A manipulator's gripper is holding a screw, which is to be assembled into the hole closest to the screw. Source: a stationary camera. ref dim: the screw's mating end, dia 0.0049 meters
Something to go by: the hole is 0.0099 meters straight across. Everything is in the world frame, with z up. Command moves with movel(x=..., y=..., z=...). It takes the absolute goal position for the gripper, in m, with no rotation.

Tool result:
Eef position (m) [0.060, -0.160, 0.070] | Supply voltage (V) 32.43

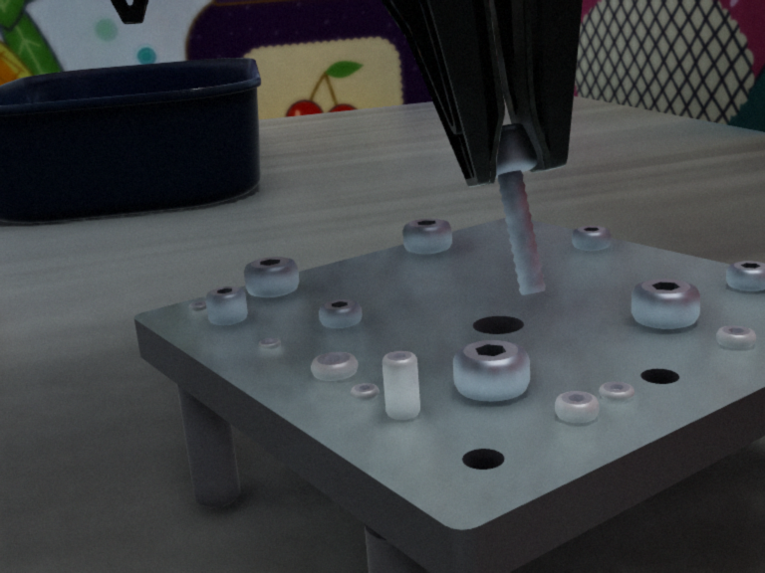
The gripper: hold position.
movel(x=0.060, y=-0.160, z=0.070)

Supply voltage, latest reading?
32.43 V

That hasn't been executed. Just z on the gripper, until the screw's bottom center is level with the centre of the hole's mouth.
movel(x=0.060, y=-0.160, z=0.062)
